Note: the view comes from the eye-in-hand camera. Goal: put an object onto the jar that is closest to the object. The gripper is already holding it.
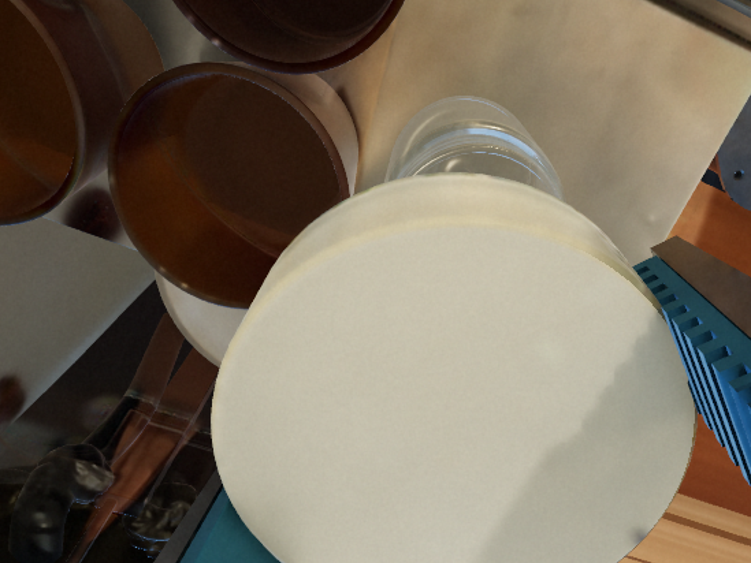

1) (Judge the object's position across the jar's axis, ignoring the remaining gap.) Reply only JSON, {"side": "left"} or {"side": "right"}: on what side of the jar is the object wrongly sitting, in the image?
{"side": "left"}
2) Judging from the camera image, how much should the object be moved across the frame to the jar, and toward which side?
8.9 mm toward the right
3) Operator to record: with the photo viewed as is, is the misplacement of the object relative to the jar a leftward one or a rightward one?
Leftward
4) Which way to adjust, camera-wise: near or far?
Far.
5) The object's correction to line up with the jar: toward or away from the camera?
Away
